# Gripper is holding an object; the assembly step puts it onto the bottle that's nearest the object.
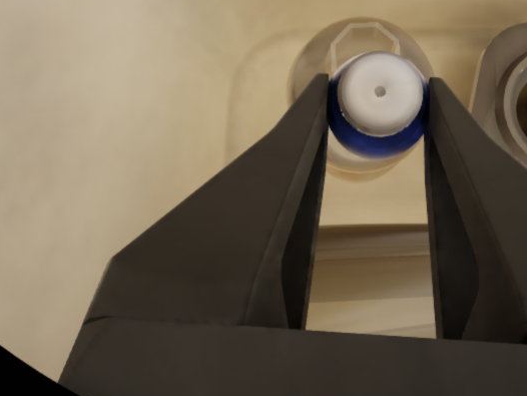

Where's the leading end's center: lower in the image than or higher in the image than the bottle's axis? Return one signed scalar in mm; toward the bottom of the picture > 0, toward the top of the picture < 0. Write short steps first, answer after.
Leading end at (376, 111), bottle at (365, 55)
Gap along the axis ≈ 5.1 mm
Pushed straight on, it lands at (375, 114)
Its miss has a component of 58.6 px toward the bottom of the picture
Scale that way ≈ 3.46 px/mm
Offset = 58.6 / 3.46 = 16.9 mm
Answer: 16.9
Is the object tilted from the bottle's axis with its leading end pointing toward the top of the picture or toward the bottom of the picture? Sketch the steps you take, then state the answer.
Leading end at (376, 111)
30 mm back along its center line: (380, 91)
If it were straight, that would be at (383, 87)
The difference has a component of 4.1 px toward the bottom of the picture
At about 4.59 px/mm, that's 4.1 / 4.59 = 0.9 mm
Its top leans asin(0.9 / 30) = 2° that way, so its leading end points toward the top of the picture
Answer: up
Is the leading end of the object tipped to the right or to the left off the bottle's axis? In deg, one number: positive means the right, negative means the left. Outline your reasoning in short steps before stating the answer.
Leading end at (376, 111)
30 mm back along its center line: (380, 91)
If it were straight, that would be at (383, 87)
The difference has a component of 3.8 px to the left
At about 4.7 px/mm, that's 3.8 / 4.7 = 0.8 mm
Its top leans asin(0.8 / 30) = 2° that way, so its leading end points to the right
Answer: 2
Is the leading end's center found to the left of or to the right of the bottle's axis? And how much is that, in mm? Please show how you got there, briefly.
Leading end at (376, 111), bottle at (365, 55)
Gap along the axis ≈ 5.1 mm
Pushed straight on, it lands at (375, 114)
Its miss has a component of 9.1 px to the right
Scale that way ≈ 3.54 px/mm
Offset = 9.1 / 3.54 = 2.6 mm
Answer: right, 2.6 mm
